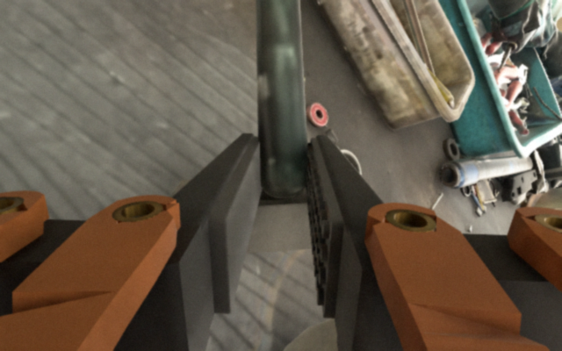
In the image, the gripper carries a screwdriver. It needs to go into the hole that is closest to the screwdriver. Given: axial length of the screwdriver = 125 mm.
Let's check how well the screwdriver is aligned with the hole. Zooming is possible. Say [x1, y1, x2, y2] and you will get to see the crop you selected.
[150, 0, 410, 260]
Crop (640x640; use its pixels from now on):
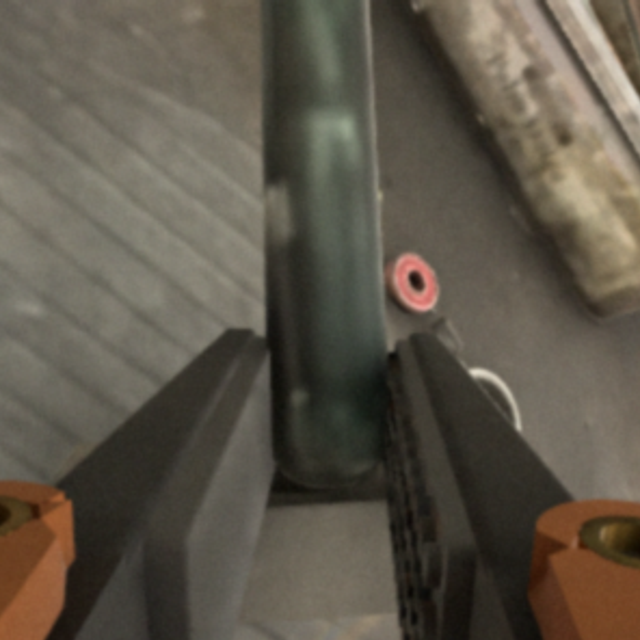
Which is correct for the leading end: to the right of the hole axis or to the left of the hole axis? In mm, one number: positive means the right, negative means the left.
4.0
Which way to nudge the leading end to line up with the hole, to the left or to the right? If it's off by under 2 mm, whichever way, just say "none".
left
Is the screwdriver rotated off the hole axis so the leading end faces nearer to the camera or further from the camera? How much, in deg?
further, 3°
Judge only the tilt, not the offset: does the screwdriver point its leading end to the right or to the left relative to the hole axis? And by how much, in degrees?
right, 1°
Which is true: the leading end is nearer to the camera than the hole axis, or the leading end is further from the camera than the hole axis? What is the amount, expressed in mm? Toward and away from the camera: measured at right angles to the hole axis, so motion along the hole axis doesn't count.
nearer, 8.5 mm
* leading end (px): (331, 483)
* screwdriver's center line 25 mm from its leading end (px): (321, 318)
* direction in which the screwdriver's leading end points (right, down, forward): [0.06, 0.92, 0.38]
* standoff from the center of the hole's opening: 1.3 mm
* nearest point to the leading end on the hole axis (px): (304, 463)
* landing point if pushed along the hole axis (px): (332, 491)
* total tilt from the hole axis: 3°
